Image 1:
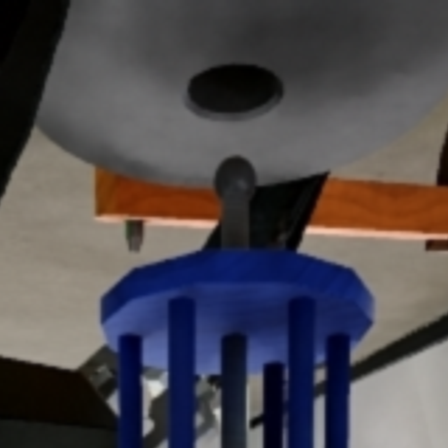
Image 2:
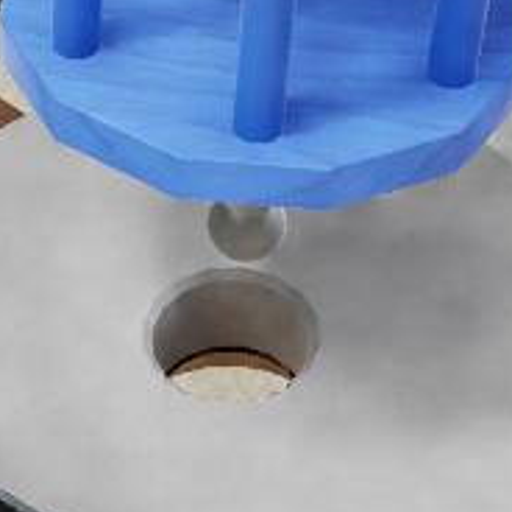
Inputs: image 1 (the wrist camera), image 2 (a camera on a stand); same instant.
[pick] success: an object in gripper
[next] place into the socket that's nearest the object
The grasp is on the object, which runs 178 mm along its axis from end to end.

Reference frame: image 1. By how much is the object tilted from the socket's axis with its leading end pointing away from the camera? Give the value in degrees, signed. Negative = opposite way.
+7
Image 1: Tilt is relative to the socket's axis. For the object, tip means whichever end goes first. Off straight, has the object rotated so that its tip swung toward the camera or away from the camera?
Away from the camera
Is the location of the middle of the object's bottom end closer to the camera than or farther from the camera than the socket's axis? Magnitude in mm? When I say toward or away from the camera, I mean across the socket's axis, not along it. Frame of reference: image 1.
closer, 1.6 mm
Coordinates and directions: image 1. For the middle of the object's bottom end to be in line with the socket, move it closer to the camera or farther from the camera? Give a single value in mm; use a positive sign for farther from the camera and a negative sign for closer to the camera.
+1.6
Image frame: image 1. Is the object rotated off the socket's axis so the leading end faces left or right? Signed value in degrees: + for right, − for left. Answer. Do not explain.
0
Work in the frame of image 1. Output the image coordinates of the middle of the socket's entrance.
(232, 94)
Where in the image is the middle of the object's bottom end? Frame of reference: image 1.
(235, 159)
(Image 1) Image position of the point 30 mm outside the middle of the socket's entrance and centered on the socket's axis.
(232, 270)
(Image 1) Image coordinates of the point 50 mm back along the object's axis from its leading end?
(233, 435)
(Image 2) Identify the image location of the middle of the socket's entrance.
(231, 334)
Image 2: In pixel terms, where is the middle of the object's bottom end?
(243, 252)
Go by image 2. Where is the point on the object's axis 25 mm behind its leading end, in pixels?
(261, 55)
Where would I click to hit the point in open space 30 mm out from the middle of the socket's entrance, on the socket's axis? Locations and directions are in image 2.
(233, 130)
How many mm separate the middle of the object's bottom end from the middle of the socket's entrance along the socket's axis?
11.4 mm
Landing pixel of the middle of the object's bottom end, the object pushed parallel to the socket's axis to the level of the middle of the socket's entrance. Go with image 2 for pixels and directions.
(242, 326)
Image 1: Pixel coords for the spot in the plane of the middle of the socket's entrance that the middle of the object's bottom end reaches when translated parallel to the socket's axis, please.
(235, 89)
